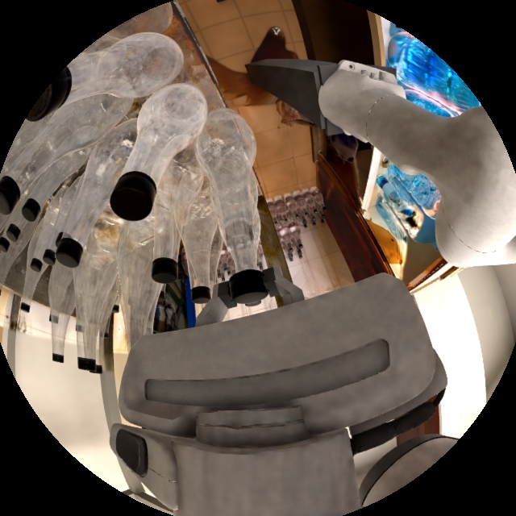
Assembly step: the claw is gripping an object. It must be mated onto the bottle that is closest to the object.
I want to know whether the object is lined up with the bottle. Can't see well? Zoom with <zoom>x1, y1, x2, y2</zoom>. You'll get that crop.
<zoom>180, 210, 300, 330</zoom>
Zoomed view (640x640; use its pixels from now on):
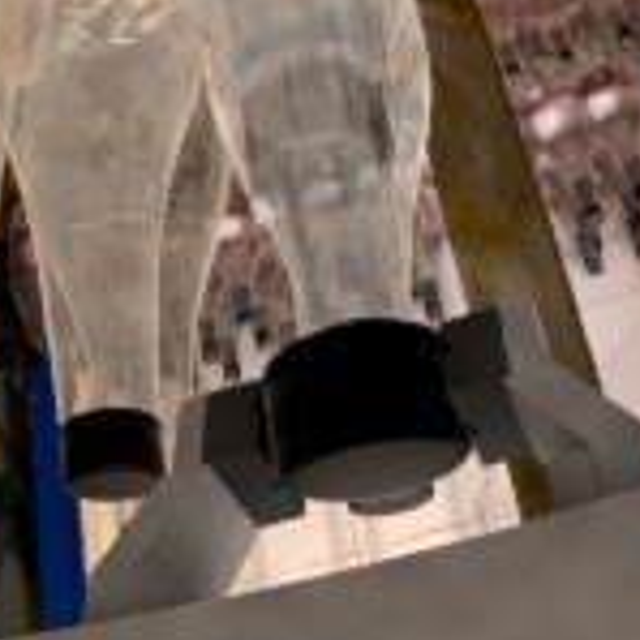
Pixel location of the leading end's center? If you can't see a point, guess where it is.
(357, 365)
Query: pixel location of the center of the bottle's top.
(321, 173)
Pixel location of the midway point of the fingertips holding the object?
(367, 369)
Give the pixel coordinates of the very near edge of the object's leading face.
(349, 322)
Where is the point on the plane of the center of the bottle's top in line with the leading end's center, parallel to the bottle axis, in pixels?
(329, 214)
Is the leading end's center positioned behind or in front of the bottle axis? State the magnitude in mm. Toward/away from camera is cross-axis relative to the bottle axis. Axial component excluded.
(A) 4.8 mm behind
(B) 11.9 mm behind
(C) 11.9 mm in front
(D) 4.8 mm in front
B
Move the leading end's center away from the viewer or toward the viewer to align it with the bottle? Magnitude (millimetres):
11.9 mm toward
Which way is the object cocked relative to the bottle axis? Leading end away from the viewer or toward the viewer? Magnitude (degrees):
0.3° away
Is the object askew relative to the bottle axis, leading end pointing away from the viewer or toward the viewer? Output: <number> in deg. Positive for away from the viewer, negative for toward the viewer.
0.3
